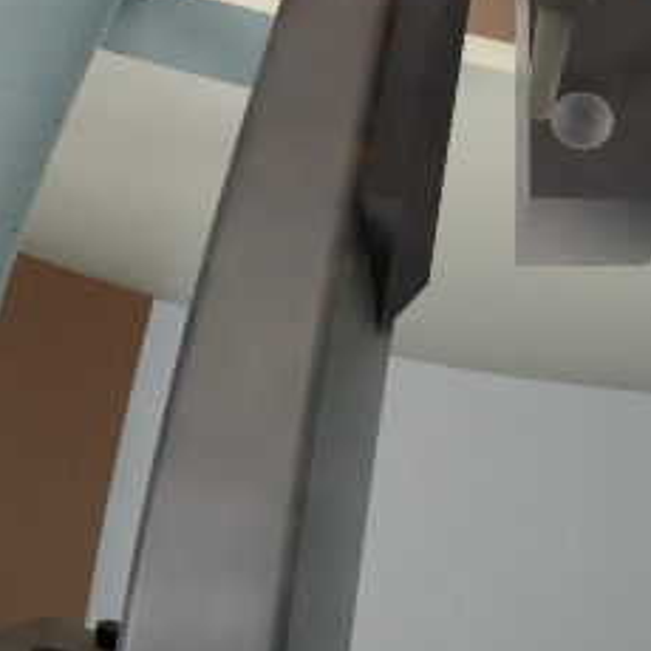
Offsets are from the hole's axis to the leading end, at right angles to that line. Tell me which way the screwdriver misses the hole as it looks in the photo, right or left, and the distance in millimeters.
Left, 8.1 millimeters

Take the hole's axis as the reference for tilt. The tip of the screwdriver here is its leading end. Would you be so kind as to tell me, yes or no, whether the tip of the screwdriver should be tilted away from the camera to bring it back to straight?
No

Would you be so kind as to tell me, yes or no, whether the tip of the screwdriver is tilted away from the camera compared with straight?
Yes
